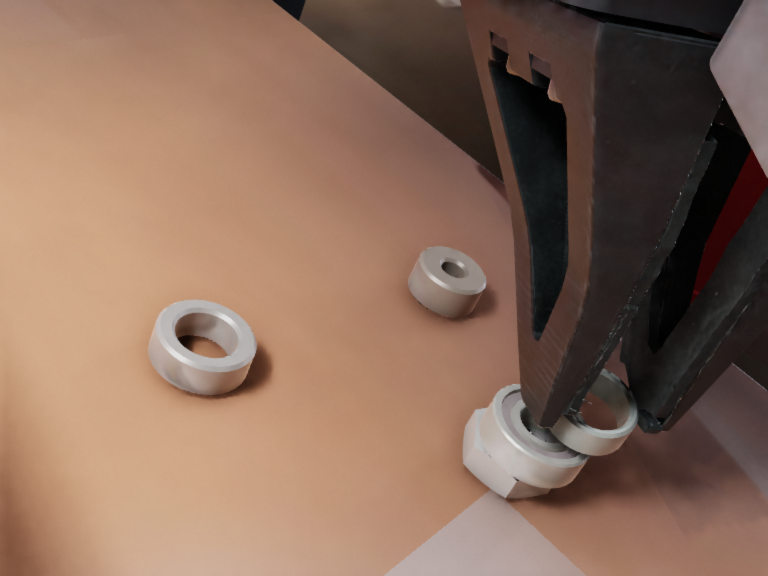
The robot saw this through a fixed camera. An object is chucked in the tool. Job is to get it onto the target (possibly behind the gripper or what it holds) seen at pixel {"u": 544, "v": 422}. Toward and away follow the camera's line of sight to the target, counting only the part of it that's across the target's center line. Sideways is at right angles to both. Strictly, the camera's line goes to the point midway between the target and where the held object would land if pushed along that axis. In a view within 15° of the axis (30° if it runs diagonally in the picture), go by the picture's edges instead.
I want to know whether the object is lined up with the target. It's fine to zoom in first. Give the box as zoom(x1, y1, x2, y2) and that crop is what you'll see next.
zoom(448, 250, 768, 570)
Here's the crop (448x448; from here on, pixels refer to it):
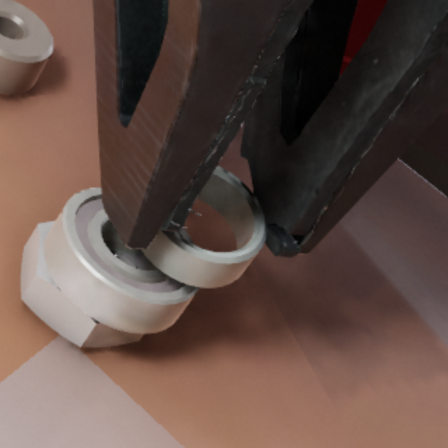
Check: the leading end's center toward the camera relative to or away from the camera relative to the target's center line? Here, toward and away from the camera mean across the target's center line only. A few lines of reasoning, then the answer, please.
Leading end at (188, 237), target at (134, 241)
Gap along the axis ≈ 2.7 mm
Pushed straight on, it lands at (179, 250)
Its miss has a component of 17.1 px away from the camera
Scale that way ≈ 4.29 px/mm
Offset = 17.1 / 4.29 = 4.0 mm
So: away
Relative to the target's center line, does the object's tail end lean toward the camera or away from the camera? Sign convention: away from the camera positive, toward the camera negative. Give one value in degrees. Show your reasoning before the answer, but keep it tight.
If it were straight, the object would be seen about 54° from end-on
It's seen about 44° from end-on
Its tail end leans 54 - 44 = 10° toward the camera, so its leading end points away from the camera
So: -10
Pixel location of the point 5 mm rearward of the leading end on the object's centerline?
(202, 215)
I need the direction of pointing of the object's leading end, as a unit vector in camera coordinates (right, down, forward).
[-0.26, 0.66, 0.70]
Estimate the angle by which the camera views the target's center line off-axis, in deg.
53 degrees
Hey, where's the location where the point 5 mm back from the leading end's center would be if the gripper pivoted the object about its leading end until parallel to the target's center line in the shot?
(204, 212)
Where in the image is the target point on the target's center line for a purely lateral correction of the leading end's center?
(143, 227)
